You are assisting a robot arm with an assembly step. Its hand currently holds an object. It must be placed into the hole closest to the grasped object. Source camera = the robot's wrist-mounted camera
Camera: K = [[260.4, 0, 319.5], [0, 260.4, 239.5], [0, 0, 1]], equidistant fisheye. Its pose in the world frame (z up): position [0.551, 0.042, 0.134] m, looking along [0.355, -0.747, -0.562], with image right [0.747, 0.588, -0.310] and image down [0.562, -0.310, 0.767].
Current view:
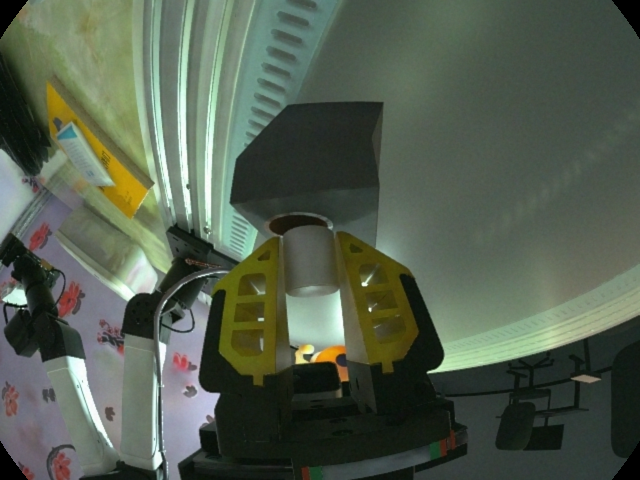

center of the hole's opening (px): (298, 227)
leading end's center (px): (308, 237)
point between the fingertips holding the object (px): (308, 239)
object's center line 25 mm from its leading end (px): (312, 290)
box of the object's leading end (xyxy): [282, 225, 334, 247]
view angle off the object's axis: 66°
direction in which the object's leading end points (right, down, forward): [-0.09, -0.91, 0.40]
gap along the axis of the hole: 5 mm
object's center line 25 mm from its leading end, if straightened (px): (309, 290)
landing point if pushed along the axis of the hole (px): (308, 227)
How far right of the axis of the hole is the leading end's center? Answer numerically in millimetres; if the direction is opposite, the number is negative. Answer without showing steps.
5
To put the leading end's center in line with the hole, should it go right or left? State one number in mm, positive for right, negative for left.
-5
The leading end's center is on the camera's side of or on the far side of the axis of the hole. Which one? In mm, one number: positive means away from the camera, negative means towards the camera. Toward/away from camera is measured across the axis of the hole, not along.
0
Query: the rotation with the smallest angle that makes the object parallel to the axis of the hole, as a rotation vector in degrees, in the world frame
[5, -1, -2]
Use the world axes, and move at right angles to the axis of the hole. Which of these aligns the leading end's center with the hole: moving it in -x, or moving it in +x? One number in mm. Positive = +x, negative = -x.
-4
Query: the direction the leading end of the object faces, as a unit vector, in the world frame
[-0.44, -0.07, -0.90]
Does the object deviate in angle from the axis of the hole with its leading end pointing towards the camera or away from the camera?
away
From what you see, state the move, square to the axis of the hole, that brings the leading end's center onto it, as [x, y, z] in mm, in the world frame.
[-3.5, -2.5, 1.6]
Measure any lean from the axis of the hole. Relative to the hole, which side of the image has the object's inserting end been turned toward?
Left
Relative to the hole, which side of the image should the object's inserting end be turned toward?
Right
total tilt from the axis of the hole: 5°
